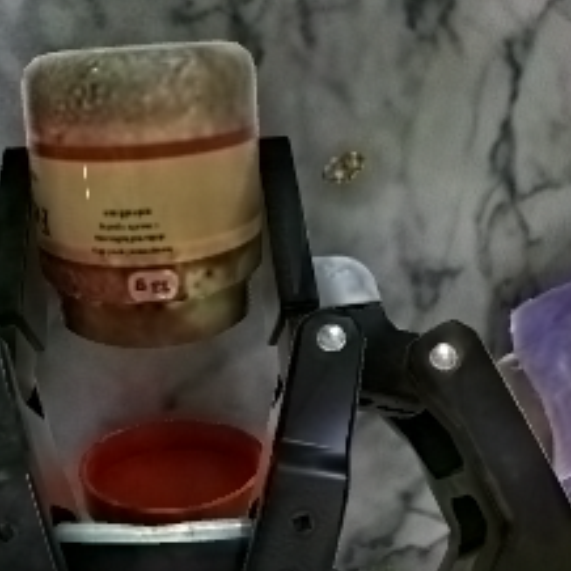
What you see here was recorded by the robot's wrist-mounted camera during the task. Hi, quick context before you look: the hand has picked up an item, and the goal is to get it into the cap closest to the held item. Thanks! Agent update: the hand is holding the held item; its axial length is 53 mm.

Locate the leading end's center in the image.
[155, 304]

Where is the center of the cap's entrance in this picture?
[172, 460]

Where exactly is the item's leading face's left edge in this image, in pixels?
[60, 309]

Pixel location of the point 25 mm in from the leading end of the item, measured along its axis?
[146, 189]

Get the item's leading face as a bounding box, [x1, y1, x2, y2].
[60, 271, 251, 348]

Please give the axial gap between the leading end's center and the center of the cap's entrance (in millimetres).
40.4 mm

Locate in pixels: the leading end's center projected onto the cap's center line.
[158, 299]

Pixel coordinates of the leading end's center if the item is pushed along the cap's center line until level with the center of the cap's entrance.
[170, 467]

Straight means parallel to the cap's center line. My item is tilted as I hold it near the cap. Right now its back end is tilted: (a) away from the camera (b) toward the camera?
b

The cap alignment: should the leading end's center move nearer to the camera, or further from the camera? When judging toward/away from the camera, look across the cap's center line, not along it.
further

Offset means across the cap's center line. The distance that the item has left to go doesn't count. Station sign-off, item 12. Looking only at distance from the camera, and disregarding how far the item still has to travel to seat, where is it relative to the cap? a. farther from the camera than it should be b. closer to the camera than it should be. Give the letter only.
b
